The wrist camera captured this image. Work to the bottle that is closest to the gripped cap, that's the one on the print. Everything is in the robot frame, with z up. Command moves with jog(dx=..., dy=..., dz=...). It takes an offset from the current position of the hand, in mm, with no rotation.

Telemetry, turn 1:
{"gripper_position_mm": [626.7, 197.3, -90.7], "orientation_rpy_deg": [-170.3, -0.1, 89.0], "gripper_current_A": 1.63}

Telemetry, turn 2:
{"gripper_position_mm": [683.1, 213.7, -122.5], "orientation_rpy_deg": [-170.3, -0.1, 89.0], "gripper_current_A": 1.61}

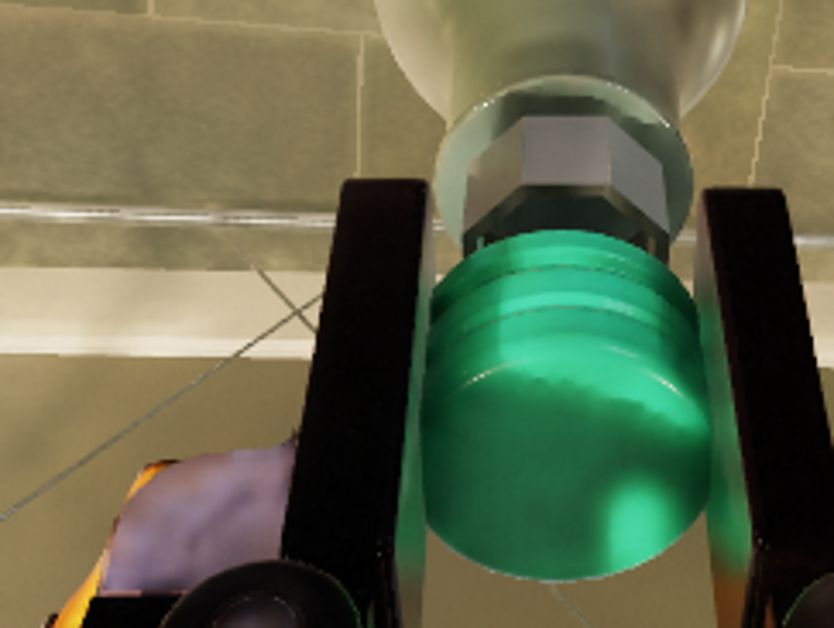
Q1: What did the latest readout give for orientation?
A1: [-170.3, -0.1, 89.0]

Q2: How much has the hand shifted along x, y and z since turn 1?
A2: [56.4, 16.4, -31.8]

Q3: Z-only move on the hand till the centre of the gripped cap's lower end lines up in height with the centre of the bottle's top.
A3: jog(dx=0.0, dy=0.0, dz=-8.8)
